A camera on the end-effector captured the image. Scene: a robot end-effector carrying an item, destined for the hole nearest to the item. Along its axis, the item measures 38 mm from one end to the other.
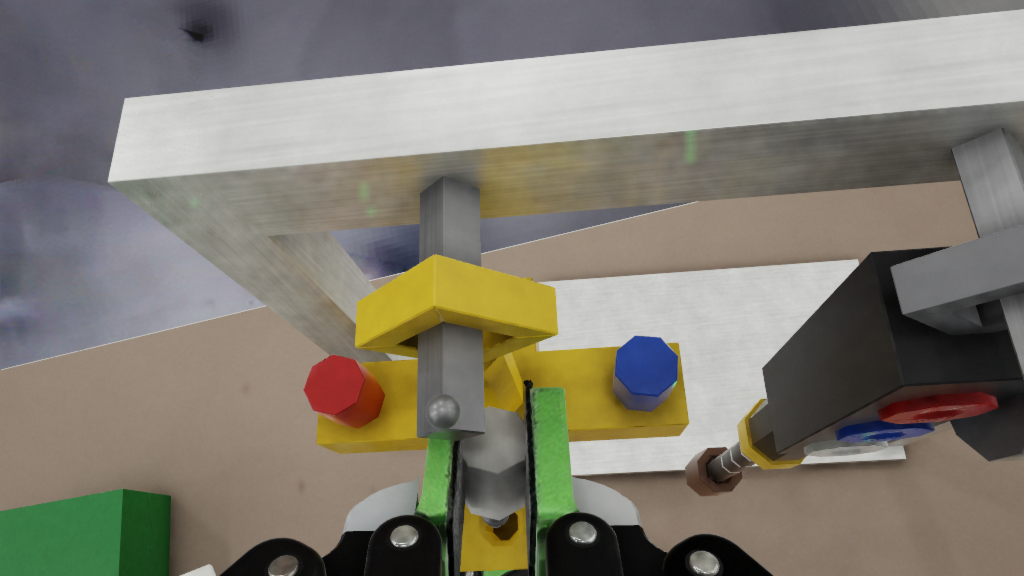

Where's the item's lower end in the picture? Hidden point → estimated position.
[495, 521]

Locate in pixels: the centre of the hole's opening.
[501, 522]

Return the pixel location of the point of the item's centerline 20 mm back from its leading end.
[494, 480]

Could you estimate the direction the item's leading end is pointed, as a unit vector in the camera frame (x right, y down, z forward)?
[0.00, 0.71, 0.70]

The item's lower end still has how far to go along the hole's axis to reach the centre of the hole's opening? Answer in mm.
Can't tell exactly when looking along the axis: roughly 1 to 22 mm. A side view would help.

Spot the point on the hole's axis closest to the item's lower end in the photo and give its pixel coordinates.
[493, 520]

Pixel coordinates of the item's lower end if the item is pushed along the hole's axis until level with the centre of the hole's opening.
[502, 523]

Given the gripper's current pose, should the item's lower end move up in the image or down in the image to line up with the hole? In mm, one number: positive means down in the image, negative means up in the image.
-0.3

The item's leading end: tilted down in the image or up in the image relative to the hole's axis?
Down

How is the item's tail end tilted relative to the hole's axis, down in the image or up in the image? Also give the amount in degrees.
24 degrees up
